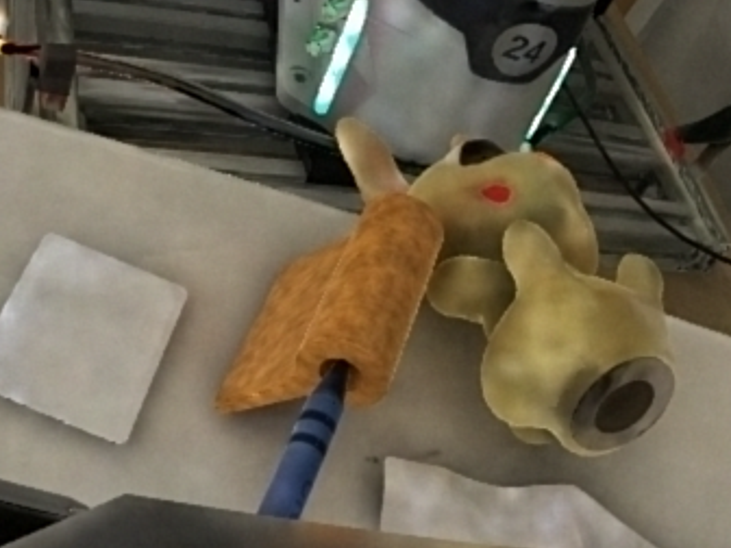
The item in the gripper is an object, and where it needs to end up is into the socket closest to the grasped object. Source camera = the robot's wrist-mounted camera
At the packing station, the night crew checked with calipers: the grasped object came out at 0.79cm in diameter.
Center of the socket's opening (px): (340,374)
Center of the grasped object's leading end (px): (343,363)
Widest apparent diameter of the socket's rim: 47 px
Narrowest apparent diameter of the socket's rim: 29 px
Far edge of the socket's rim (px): (335,388)
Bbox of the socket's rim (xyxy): [318, 358, 363, 391]
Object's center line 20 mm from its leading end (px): (313,433)
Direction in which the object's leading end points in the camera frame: [0.31, -0.66, 0.68]
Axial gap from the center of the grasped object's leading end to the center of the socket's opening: 2 mm
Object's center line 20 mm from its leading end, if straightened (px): (313,433)
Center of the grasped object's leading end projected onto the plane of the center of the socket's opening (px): (346,355)
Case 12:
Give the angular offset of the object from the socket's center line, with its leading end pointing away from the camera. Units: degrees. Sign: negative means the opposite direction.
0
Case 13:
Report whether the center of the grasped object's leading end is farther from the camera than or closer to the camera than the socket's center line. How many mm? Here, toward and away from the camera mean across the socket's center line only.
7 mm closer
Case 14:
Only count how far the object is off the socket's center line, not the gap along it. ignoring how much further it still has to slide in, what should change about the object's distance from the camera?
make it farther
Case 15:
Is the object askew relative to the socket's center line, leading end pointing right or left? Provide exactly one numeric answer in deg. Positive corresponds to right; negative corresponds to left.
0
